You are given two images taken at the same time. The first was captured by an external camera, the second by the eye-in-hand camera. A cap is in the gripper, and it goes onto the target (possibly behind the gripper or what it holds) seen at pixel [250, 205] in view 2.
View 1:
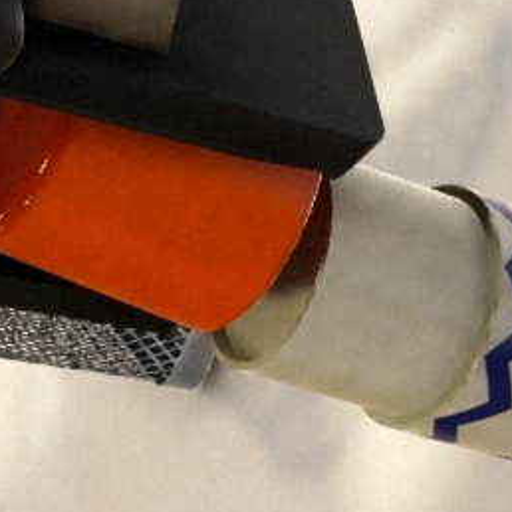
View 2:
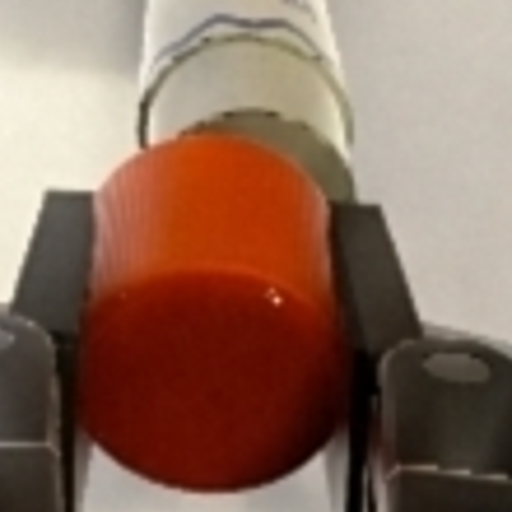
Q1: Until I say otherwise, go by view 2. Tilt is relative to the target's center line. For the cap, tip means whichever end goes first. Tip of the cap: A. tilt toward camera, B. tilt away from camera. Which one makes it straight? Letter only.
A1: B
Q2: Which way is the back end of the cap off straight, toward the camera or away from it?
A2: Away from the camera, by 5°.
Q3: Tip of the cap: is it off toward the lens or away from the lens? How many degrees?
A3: Toward the lens, 5°
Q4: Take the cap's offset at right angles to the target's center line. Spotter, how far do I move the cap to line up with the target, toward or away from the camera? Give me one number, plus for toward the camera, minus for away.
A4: +2 mm
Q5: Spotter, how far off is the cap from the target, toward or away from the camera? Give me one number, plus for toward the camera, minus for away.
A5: -2 mm
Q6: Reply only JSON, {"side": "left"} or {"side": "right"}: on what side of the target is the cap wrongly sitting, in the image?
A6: {"side": "left"}
